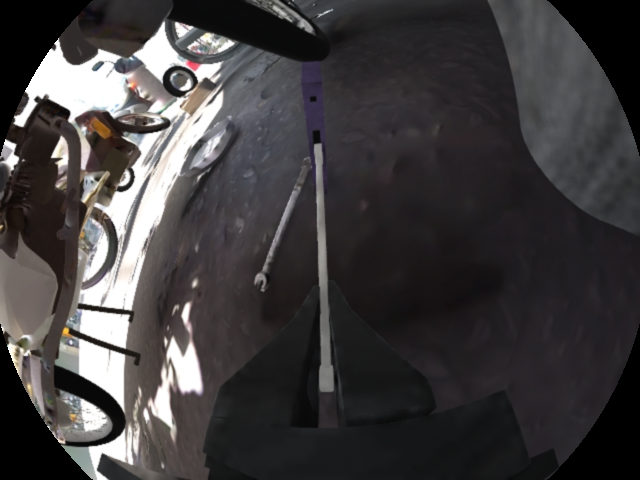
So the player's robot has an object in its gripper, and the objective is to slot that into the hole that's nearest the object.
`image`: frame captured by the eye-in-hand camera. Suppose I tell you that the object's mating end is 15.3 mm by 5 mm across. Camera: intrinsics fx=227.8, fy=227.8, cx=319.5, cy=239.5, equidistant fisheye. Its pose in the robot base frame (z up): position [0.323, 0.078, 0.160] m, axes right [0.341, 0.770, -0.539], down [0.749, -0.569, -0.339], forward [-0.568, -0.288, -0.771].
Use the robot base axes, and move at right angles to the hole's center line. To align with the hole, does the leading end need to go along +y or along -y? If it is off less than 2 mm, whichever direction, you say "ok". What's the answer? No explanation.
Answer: ok

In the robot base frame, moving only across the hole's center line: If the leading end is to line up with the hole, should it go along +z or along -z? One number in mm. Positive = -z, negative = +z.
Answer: -4

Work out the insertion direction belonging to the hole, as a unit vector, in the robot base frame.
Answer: [-0.93, 0.36, 0.00]

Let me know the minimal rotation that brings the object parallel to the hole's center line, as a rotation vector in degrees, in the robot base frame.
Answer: [1, 2, 0]

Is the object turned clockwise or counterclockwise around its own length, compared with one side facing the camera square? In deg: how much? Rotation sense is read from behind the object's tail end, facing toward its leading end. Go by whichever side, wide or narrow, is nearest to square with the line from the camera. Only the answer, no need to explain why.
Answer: counterclockwise, 3°

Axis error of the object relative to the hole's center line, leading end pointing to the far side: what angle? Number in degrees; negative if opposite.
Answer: 2

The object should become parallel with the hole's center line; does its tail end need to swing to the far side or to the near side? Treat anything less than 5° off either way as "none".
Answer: none

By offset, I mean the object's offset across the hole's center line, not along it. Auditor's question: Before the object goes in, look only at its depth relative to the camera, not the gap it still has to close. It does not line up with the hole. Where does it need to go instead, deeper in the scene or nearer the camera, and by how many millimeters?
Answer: Nearer the camera, 4 mm

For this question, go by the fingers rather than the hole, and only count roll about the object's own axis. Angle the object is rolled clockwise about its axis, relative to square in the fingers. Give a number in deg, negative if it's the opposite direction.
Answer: -1

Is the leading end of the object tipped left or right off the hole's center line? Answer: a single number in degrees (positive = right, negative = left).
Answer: 1

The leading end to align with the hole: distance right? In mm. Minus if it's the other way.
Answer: -1
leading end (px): (318, 147)
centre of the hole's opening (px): (316, 138)
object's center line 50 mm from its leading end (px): (320, 200)
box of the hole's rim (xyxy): [311, 130, 320, 146]
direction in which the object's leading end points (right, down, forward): [-0.03, -0.89, 0.46]
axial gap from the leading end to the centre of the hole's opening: 6 mm
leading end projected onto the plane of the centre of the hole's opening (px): (318, 142)
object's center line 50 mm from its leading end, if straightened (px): (321, 202)
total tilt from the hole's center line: 2°
